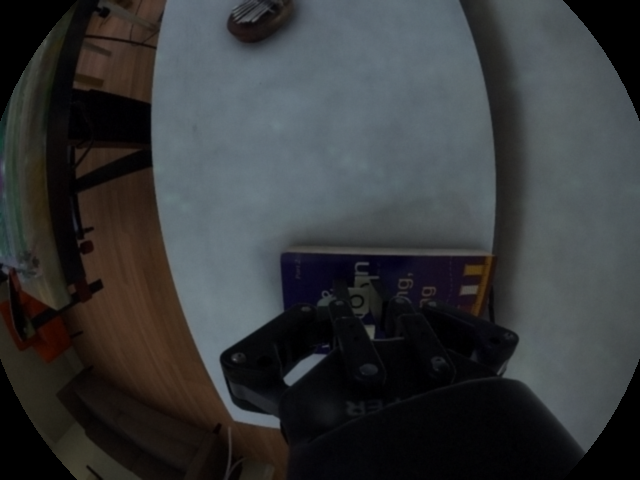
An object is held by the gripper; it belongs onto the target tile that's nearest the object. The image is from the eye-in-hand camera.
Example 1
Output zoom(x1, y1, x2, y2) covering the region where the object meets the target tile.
zoom(290, 260, 390, 360)
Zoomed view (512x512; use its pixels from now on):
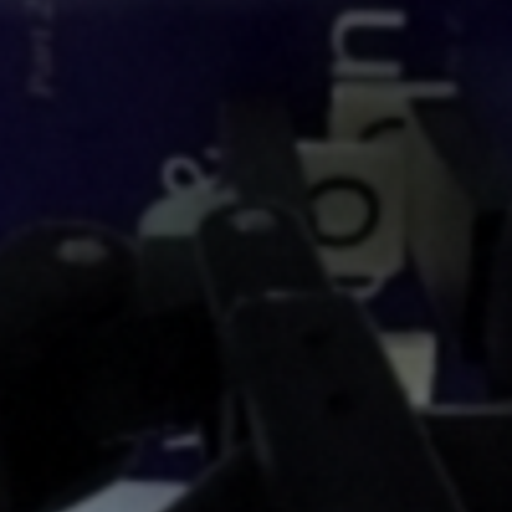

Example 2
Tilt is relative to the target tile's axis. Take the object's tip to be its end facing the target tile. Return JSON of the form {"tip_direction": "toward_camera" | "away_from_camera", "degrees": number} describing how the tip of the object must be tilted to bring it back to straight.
{"tip_direction": "toward_camera", "degrees": 15}

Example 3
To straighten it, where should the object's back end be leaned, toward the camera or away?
It should be leaned away from the camera.

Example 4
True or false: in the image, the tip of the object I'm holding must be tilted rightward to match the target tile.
True

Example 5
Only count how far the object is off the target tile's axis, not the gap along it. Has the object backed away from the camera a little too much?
Yes

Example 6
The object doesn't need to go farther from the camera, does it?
No, it doesn't.

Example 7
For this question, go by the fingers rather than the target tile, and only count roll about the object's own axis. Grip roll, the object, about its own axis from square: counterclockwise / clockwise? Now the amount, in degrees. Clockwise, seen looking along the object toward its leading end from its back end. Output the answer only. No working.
0°
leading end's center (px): (335, 206)
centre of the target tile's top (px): (393, 148)
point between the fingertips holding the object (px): (338, 161)
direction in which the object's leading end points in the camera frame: [-0.01, 0.03, 1.00]
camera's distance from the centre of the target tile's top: 18.7 cm
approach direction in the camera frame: [0.10, -0.25, 0.96]
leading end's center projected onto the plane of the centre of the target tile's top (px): (332, 168)
